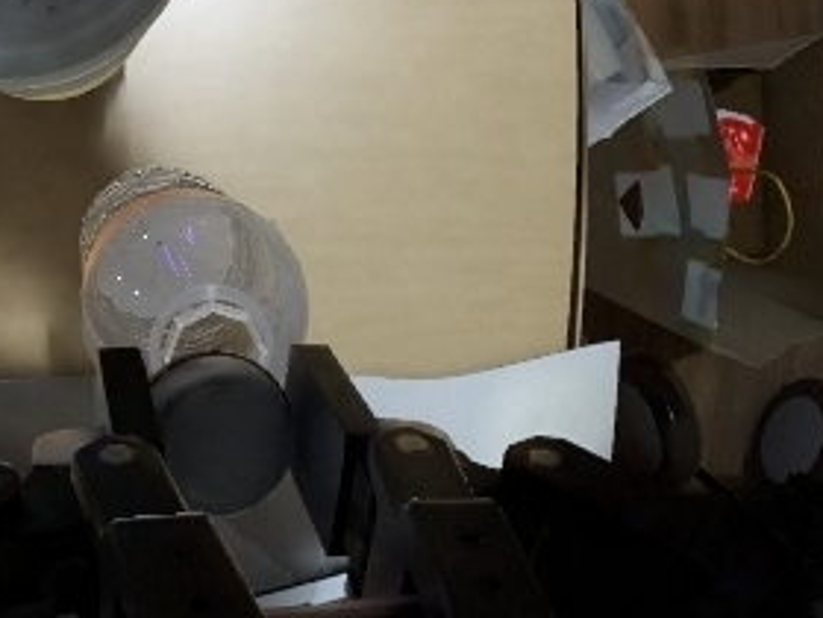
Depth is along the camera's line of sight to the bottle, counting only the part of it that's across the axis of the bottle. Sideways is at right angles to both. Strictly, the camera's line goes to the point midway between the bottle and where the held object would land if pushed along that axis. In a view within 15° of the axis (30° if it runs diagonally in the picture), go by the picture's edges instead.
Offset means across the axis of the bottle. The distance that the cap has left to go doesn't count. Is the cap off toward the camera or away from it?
toward
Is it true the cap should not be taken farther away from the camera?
No
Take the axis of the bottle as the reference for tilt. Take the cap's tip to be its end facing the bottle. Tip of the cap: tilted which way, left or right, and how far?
5° to the left
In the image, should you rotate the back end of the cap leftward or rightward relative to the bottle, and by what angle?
Leftward, 5°
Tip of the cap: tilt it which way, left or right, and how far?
5° to the right
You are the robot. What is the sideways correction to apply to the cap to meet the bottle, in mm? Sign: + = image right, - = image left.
+7 mm
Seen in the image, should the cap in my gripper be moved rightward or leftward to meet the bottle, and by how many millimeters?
Rightward, 7 mm
